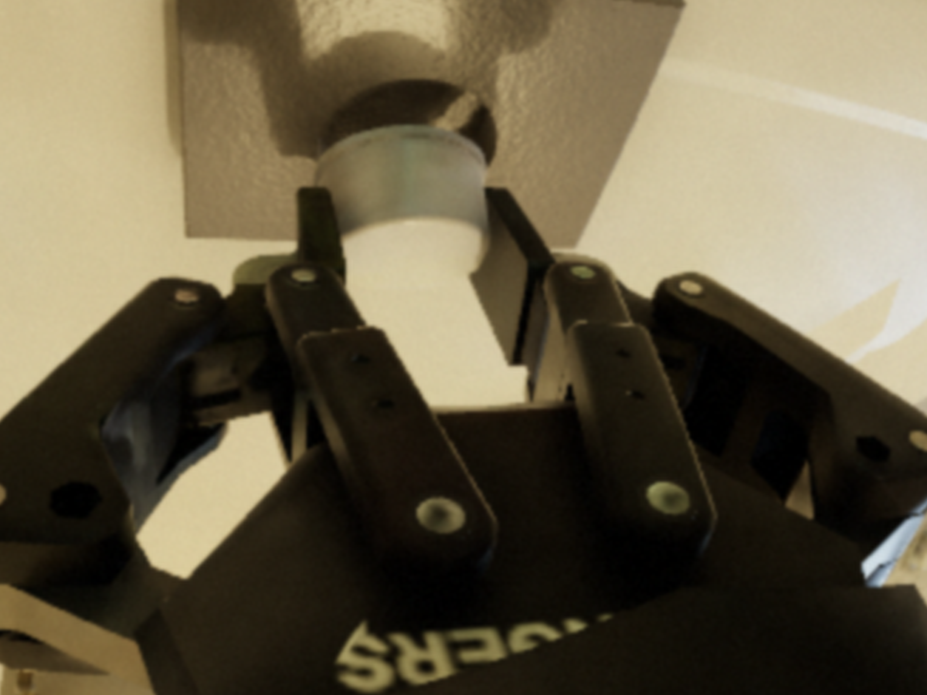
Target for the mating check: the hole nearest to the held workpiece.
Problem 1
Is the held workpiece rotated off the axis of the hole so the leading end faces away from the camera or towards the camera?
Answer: towards
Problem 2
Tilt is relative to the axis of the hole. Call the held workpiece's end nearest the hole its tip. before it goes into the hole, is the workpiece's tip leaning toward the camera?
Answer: yes
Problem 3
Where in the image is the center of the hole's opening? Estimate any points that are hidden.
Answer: (408, 149)
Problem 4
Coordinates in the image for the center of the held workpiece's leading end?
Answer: (399, 173)
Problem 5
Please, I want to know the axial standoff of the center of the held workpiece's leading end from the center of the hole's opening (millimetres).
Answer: 6.7 mm
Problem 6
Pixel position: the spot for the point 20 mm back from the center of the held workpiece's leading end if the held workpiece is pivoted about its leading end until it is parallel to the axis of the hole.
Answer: (410, 245)
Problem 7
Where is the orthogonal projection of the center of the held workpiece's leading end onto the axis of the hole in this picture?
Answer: (412, 170)
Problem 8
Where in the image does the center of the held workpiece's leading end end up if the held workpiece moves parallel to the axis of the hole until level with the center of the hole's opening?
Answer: (396, 152)
